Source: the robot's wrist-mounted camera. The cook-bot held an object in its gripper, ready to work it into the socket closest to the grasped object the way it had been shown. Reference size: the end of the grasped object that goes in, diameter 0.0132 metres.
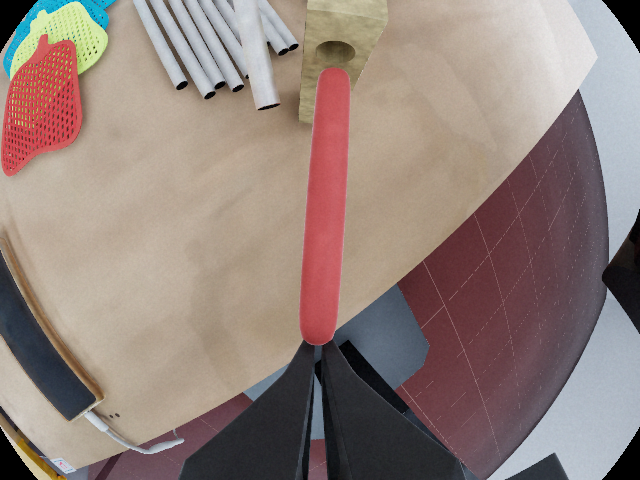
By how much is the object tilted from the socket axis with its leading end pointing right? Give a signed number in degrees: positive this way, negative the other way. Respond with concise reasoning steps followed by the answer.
Leading end at [334, 75]
50 mm back along its center line: [326, 196]
If it were straight, that would be at [328, 197]
The difference has a component of 2.0 px left
At about 2.86 px/mm, that's 2.0 / 2.86 = 0.7 mm
Its back end leans asin(0.7 / 50) = 1° that way, so its leading end points right
So: 1

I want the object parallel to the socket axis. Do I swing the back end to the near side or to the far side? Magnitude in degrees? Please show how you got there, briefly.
If it were straight, the object would be seen about 57° from end-on
It's seen about 54° from end-on
Its back end leans 57 - 54 = 3° to the near side, so its leading end points to the far side
So: Far side, 3°

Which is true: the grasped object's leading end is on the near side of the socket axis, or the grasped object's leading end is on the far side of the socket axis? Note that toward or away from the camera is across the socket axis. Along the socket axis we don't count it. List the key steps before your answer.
Leading end at [334, 75], socket at [335, 52]
Gap along the axis ≈ 7.7 mm
Pushed straight in, it lands at [335, 60]
Its miss has a component of 7.6 px to the far side
Scale that way ≈ 1.39 px/mm
Offset = 7.6 / 1.39 = 5.5 mm
So: Far side
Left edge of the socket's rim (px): [314, 52]
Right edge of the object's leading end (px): [349, 76]
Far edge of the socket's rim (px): [334, 63]
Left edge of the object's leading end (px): [319, 74]
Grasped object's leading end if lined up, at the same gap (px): [334, 67]
